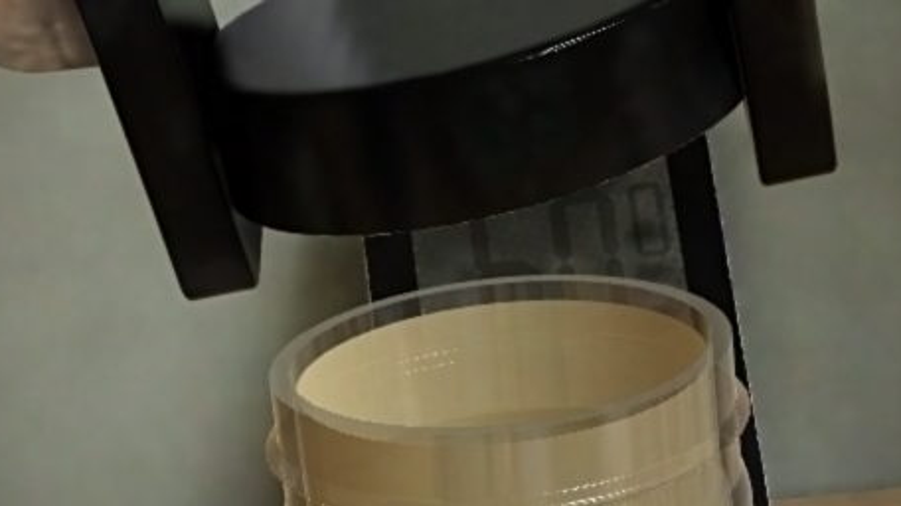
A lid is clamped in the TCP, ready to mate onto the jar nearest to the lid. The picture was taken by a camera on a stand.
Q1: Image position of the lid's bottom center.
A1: [489, 125]
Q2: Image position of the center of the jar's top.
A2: [498, 348]
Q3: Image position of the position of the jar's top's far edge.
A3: [492, 277]
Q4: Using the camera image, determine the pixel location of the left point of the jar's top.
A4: [266, 372]
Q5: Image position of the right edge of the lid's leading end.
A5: [757, 59]
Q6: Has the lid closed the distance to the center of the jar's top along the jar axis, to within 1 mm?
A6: no
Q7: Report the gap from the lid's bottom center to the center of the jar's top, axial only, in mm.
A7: 23.3
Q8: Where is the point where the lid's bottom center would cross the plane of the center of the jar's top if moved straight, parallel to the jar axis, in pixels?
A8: [513, 359]
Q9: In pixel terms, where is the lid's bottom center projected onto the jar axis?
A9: [474, 116]
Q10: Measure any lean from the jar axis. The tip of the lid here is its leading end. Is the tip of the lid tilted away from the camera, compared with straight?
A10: Yes
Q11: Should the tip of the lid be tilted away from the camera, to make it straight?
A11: No
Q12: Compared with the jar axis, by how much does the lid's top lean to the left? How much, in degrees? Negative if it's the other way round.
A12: 8
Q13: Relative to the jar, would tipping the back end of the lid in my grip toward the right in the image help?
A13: Yes
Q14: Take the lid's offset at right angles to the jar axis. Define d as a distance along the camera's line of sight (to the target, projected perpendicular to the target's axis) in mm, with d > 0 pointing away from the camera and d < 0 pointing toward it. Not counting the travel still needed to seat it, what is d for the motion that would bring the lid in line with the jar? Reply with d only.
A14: 3.7
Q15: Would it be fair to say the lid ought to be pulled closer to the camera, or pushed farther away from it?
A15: pushed
